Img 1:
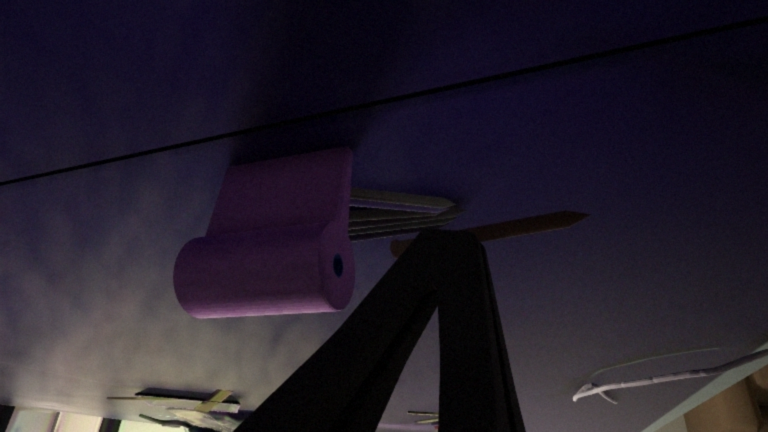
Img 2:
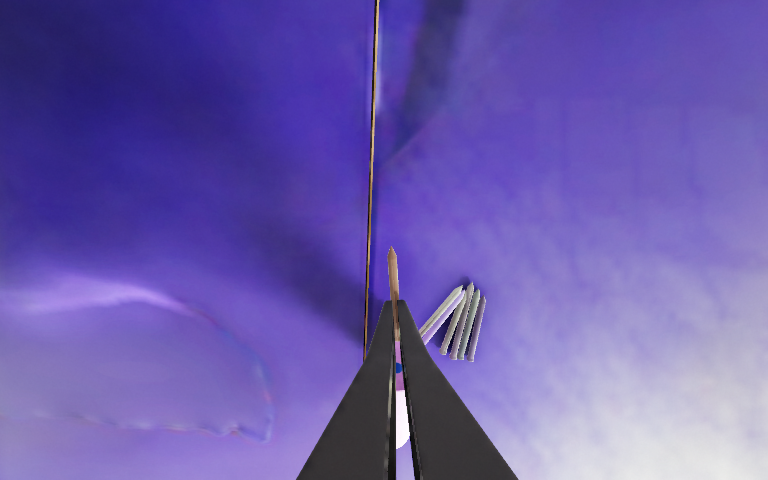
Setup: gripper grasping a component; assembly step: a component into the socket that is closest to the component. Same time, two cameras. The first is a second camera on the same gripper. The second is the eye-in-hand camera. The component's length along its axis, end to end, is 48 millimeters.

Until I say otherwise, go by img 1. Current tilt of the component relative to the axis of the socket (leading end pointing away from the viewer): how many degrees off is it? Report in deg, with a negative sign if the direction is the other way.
8

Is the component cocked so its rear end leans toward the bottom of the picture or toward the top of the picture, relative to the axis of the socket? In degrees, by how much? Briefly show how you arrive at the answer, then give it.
Leading end at (393, 249)
30 mm back along its center line: (507, 229)
If it were straight, that would be at (511, 238)
The difference has a component of 8.8 px toward the top of the picture
At about 4.2 px/mm, that's 8.8 / 4.2 = 2.1 mm
Its rear end leans asin(2.1 / 30) = 4° that way, so its leading end points toward the bottom of the picture
Final answer: up, 4°

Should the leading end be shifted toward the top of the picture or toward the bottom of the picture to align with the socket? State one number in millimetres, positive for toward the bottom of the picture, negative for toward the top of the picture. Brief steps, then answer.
Leading end at (393, 249), socket at (338, 265)
Gap along the axis ≈ 15.8 mm
Pushed straight in, it lands at (338, 254)
Its miss has a component of 10.8 px toward the top of the picture
Scale that way ≈ 3.68 px/mm
Offset = 10.8 / 3.68 = 2.9 mm
Final answer: 2.9

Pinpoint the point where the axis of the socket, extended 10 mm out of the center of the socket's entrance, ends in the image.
(372, 262)

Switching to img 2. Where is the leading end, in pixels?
(397, 338)

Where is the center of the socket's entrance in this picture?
(396, 367)

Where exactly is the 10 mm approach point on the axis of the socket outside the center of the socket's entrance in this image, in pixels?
(397, 352)

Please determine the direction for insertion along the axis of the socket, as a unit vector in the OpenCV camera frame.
[-0.07, 0.91, 0.41]

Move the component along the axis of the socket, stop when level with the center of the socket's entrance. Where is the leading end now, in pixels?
(394, 362)

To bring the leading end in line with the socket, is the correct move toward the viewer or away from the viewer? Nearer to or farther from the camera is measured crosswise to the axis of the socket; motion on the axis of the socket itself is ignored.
toward
